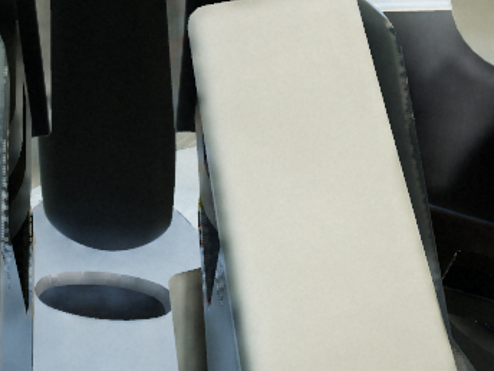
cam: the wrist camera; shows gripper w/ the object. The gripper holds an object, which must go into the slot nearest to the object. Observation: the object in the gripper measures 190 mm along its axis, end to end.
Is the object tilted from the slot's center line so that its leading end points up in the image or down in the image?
Down
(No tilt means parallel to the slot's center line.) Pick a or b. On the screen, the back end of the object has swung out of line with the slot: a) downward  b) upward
b
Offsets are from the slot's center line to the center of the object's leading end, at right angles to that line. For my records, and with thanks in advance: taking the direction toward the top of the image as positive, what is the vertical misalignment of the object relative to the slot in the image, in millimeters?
+6 mm
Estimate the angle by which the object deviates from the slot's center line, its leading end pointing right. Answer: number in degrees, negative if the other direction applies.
+1
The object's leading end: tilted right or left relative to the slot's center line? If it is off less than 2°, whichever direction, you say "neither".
neither
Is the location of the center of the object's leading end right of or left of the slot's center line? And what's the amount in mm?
0 mm
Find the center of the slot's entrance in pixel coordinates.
(104, 295)
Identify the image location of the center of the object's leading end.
(107, 244)
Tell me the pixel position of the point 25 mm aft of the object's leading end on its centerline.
(108, 158)
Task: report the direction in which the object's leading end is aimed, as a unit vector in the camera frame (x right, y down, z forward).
[0.00, 0.60, 0.80]
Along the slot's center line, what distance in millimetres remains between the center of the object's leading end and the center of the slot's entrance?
Hard to tell when looking along the axis: probably 3 to 23 mm. A side view would help.
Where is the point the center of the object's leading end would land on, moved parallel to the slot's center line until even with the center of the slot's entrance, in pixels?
(105, 255)
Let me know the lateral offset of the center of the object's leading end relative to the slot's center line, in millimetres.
6
